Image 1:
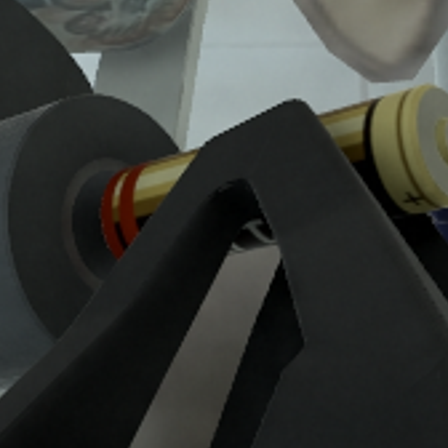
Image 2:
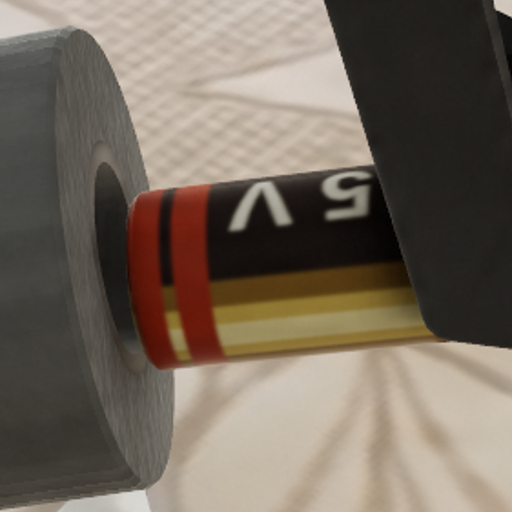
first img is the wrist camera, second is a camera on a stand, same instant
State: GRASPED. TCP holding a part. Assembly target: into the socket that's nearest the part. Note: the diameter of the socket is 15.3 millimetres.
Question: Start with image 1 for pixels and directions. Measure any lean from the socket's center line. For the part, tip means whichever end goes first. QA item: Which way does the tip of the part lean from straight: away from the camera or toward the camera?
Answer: The tip leans 3° toward the camera.
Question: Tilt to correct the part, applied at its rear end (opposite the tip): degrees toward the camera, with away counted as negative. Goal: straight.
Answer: 3°
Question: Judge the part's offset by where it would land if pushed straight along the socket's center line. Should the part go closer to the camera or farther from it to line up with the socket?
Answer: Closer
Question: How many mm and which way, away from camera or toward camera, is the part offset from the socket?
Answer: 2.1 mm away from the camera.
